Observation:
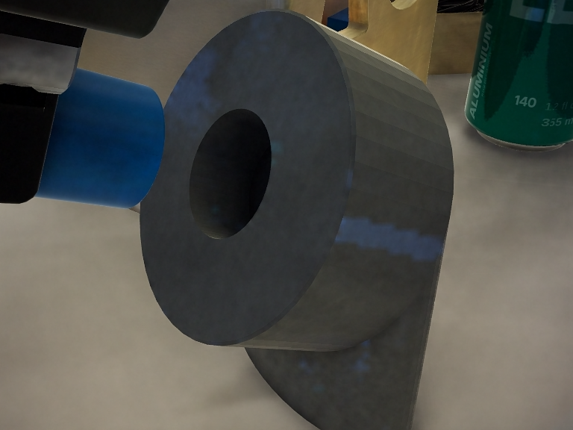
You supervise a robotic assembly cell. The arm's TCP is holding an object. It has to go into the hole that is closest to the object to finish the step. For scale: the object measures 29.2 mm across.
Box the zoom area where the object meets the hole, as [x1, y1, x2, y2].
[0, 0, 330, 330]
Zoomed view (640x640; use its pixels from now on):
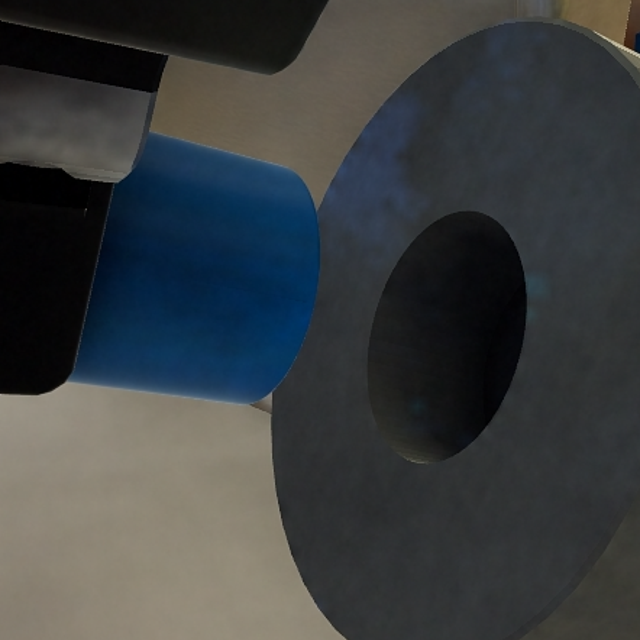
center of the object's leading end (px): [260, 285]
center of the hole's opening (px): [441, 336]
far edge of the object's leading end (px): [211, 272]
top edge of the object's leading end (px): [284, 166]
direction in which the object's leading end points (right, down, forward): [0.77, 0.12, 0.63]
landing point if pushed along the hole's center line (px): [448, 335]

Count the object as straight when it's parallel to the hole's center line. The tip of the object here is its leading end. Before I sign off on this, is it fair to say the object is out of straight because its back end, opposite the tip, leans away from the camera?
Yes

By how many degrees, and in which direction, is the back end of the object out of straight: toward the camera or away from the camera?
2°, away from the camera

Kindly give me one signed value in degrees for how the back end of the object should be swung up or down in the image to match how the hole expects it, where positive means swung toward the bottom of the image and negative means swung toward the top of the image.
-4°

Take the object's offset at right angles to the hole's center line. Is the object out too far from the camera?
No
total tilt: 4°
